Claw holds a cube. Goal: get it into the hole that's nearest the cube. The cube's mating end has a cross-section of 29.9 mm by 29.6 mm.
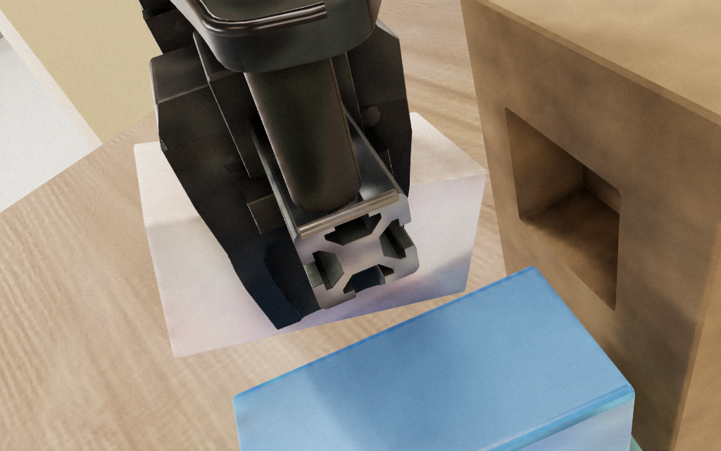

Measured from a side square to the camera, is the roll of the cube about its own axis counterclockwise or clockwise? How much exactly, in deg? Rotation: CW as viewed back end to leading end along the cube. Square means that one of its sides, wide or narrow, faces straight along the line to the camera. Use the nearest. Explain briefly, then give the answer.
Across its leading end, its midline runs from (433, 253) to (449, 137)
Square to the camera, that would run from (452, 266) to (428, 132)
So it's rolled about 35° clockwise
So: Clockwise, 35 degrees
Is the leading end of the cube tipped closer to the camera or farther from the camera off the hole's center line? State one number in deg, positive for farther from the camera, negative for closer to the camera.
16
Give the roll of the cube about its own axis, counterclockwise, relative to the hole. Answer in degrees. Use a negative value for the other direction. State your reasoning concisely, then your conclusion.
Across its leading end, its midline runs from (433, 253) to (449, 137)
Matched to the hole, that would run from (431, 252) to (450, 138)
So it's rolled about 2° counterclockwise
So: 2
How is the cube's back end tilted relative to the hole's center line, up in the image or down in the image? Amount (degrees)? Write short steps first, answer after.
Leading end at (440, 199)
50 mm back along its center line: (207, 243)
If it were straight, that would be at (232, 305)
The difference has a component of 58.6 px up in the image
At about 4.99 px/mm, that's 58.6 / 4.99 = 11.7 mm
Its back end leans asin(11.7 / 50) = 14° that way, so its leading end points down in the image
So: Up, 14 degrees
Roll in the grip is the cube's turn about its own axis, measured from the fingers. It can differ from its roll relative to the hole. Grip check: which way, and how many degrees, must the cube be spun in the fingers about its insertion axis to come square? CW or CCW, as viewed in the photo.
CW 6°
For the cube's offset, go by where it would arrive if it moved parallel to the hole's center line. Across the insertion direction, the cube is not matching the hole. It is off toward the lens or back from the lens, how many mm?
Back from the lens, 8.0 mm.
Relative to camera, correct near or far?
Near
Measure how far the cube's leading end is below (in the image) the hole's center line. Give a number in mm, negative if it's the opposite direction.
-13.0
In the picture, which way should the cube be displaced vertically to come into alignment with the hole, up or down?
Down
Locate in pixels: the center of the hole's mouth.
(559, 208)
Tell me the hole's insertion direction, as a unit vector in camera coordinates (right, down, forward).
[0.89, -0.45, 0.08]
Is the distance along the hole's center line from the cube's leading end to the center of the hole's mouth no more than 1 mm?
No
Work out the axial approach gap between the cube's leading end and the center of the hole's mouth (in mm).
19.1 mm
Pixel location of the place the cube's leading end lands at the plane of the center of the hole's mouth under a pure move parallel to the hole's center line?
(516, 161)
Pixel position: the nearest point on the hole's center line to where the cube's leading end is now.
(477, 250)
